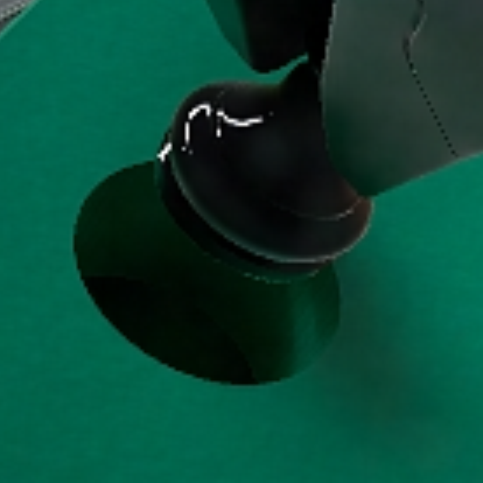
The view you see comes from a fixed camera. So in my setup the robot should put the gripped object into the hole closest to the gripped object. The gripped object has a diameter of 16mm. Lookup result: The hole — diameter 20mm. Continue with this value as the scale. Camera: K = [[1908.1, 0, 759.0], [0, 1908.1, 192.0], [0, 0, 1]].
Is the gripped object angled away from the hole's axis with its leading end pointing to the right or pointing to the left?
Left

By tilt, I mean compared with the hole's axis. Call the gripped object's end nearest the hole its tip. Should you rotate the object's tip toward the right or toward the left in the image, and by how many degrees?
Toward the right, 4.4°

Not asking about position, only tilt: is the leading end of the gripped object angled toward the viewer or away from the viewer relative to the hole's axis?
Toward

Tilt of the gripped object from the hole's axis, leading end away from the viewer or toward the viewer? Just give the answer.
Toward

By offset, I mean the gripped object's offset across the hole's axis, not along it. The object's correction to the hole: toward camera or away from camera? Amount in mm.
Toward camera, 5.2 mm.

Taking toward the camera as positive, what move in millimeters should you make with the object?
5.2 mm

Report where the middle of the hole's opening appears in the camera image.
(212, 268)

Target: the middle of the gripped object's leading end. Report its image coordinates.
(243, 205)

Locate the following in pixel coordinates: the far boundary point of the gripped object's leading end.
(276, 155)

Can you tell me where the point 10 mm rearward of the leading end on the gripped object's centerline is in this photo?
(315, 117)

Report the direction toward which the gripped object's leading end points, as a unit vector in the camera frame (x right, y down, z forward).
[-0.64, 0.63, 0.45]

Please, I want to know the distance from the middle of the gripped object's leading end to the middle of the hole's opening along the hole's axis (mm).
1.9 mm

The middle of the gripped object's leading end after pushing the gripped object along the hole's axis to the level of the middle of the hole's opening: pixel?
(232, 221)
